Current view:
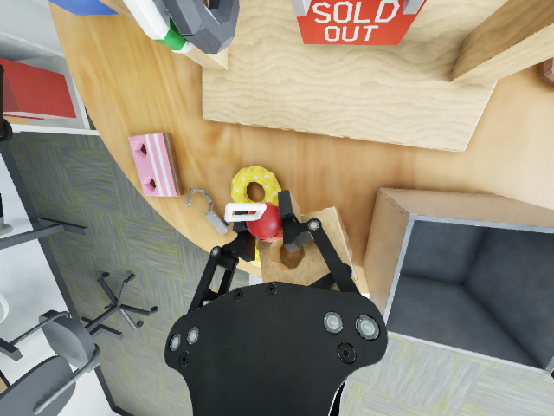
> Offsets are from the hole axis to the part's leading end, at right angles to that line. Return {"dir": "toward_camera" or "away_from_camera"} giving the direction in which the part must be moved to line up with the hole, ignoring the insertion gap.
{"dir": "toward_camera"}
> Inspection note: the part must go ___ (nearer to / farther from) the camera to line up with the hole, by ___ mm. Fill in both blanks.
Nearer to, 13 mm
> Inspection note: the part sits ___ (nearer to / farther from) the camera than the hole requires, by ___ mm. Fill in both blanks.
Farther from, 13 mm
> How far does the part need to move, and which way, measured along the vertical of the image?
12 mm toward the bottom
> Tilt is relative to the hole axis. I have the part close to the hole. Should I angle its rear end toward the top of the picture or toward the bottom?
Top
